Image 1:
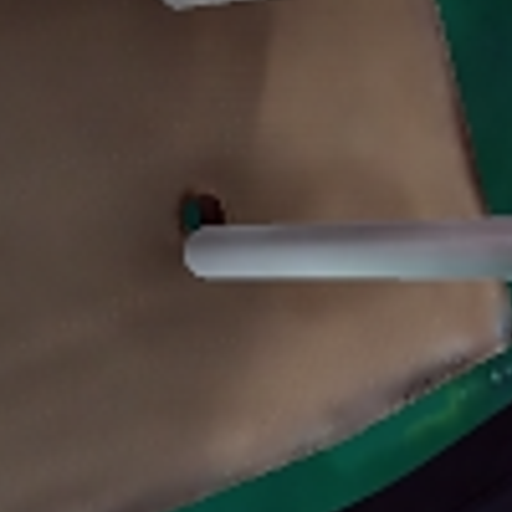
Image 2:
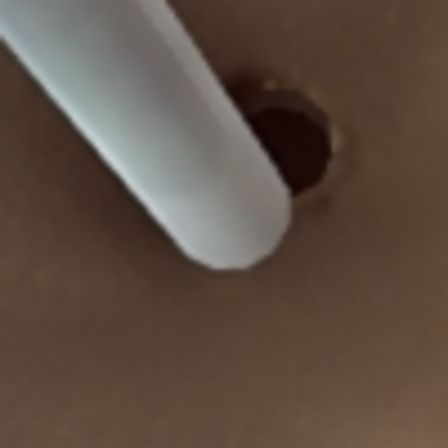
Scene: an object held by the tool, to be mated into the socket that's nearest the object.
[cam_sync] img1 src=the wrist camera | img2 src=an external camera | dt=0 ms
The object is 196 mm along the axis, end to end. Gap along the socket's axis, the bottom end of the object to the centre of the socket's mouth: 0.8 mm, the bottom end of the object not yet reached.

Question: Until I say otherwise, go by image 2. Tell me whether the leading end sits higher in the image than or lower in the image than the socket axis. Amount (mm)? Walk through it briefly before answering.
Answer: Leading end at [233, 213], socket at [276, 143]
Gap along the axis ≈ 0.8 mm
Pushed straight in, it lands at [233, 216]
Its miss has a component of 73.8 px toward the bottom of the picture
Scale that way ≈ 24.91 px/mm
Offset = 73.8 / 24.91 = 3.0 mm
Answer: lower, 3.0 mm
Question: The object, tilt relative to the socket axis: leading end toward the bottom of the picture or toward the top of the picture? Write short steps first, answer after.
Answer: Leading end at [233, 213]
30 mm back along its center line: [92, 25]
If it were straight, that would be at [205, 58]
The difference has a component of 32.9 px toward the top of the picture
At about 31.37 px/mm, that's 32.9 / 31.37 = 1.0 mm
Its rear end leans asin(1.0 / 30) = 2° that way, so its leading end points toward the bottom of the picture
Answer: down
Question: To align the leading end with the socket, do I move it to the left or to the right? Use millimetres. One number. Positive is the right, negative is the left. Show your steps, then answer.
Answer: Leading end at [233, 213], socket at [276, 143]
Gap along the axis ≈ 0.8 mm
Pushed straight in, it lands at [233, 216]
Its miss has a component of 41.1 px to the left
Scale that way ≈ 25.35 px/mm
Offset = 41.1 / 25.35 = 1.6 mm
Answer: 1.6
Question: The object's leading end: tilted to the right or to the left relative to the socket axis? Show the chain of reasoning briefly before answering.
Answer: Leading end at [233, 213]
30 mm back along its center line: [92, 25]
If it were straight, that would be at [205, 58]
The difference has a component of 114.9 px to the left
At about 32.29 px/mm, that's 114.9 / 32.29 = 3.6 mm
Its rear end leans asin(3.6 / 30) = 7° that way, so its leading end points to the right
Answer: right
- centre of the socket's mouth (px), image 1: [204, 217]
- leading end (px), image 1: [203, 252]
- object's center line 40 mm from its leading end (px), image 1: [430, 249]
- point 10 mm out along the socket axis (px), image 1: [265, 215]
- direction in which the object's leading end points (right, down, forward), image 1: [-0.57, 0.04, 0.82]
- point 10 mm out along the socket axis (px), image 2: [272, 95]
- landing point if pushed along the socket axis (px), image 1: [198, 252]
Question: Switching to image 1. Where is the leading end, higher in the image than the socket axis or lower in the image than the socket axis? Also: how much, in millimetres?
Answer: lower, 3.3 mm
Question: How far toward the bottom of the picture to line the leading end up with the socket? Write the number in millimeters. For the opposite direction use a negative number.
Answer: -3.3
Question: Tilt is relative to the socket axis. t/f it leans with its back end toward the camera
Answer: true
